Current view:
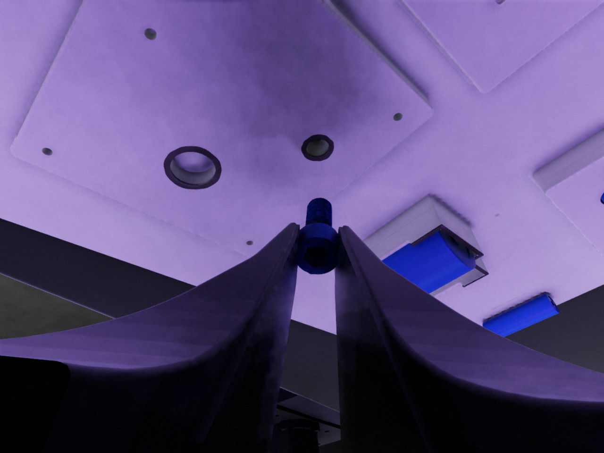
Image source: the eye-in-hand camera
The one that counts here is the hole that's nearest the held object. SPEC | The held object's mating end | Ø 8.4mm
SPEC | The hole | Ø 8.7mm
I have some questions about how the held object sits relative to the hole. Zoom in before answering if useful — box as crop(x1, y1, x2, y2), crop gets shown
crop(190, 100, 420, 330)
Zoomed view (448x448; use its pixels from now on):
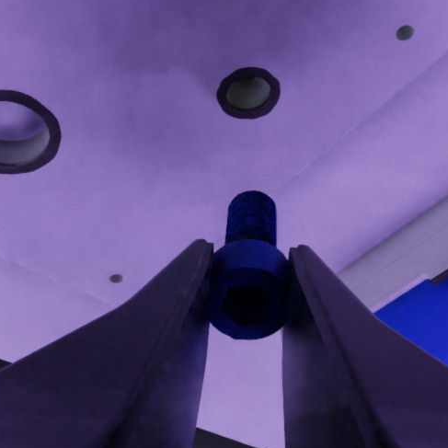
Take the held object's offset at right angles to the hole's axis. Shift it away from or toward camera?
Away
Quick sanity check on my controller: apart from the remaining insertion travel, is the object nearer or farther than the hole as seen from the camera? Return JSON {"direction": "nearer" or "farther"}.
{"direction": "nearer"}
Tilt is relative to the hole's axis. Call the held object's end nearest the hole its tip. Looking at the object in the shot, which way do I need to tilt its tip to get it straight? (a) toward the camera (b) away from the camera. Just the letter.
a
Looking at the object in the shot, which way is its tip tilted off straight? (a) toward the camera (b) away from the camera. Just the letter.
b
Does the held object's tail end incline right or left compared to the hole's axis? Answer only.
Left
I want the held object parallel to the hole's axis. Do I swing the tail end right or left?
Right
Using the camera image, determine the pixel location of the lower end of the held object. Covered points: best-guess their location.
[252, 210]
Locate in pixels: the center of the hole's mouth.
[248, 94]
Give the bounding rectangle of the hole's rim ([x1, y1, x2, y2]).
[226, 76, 270, 111]
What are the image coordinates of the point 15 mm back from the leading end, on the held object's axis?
[249, 256]
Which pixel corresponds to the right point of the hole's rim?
[270, 89]
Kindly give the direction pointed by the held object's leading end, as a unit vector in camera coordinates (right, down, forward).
[0.06, -0.52, 0.85]
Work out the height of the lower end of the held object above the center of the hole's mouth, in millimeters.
31.8
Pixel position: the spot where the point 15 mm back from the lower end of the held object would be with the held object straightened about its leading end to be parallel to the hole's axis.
[264, 277]
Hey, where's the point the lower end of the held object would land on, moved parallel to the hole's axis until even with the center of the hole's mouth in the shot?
[230, 94]
